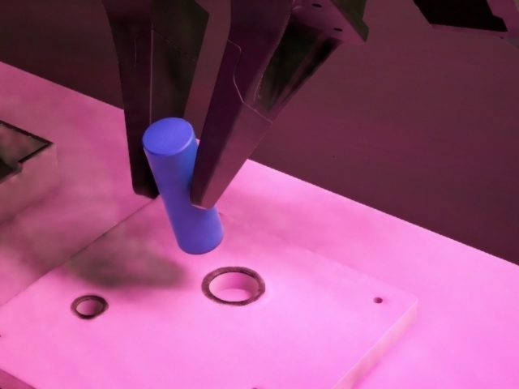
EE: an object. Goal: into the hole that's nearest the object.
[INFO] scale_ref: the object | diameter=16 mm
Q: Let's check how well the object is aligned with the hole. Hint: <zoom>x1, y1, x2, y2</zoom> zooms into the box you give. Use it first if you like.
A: <zoom>0, 100, 280, 380</zoom>
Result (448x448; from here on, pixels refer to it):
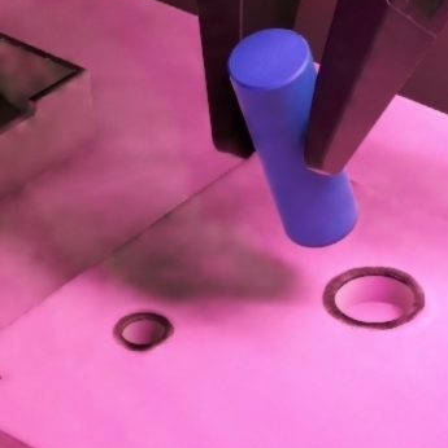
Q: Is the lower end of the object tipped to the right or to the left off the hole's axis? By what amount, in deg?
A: 11 degrees right
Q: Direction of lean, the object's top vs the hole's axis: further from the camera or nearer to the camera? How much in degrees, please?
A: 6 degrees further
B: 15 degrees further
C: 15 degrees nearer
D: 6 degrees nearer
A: C
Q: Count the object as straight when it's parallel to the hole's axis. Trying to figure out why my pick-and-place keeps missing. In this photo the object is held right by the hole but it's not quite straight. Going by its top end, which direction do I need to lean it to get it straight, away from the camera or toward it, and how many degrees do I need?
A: Away from the camera, 15°
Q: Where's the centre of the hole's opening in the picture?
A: (374, 297)
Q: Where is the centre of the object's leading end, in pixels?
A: (321, 219)
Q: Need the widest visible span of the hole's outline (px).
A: 80
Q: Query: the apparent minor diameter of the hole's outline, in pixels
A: 49
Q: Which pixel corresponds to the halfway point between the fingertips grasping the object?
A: (282, 165)
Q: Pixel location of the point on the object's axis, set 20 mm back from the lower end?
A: (300, 157)
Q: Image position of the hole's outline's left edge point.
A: (334, 297)
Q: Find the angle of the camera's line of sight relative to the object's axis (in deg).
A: 41
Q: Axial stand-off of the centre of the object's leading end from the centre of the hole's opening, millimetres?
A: 21 mm
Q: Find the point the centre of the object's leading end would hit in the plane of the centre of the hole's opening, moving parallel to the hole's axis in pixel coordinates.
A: (322, 297)
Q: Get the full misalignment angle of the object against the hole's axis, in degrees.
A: 19
